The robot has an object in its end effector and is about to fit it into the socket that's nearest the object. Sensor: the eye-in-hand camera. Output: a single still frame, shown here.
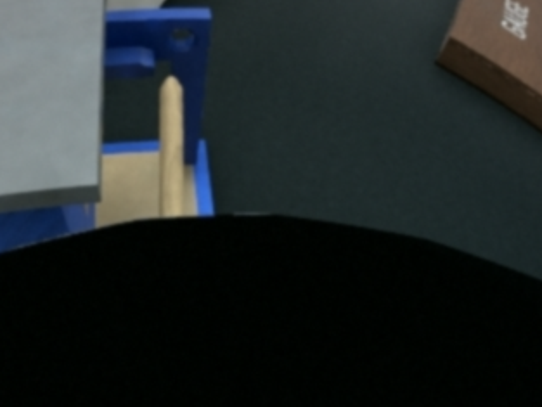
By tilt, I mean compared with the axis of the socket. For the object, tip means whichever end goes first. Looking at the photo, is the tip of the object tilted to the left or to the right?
To the right.
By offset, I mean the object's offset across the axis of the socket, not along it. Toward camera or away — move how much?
2 mm toward the camera.
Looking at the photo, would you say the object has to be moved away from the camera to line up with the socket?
No
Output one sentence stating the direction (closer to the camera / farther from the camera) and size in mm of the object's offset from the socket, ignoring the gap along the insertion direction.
The object is 2 mm farther from the camera.
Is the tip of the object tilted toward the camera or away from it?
toward
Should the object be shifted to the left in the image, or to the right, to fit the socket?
It should be shifted to the right.
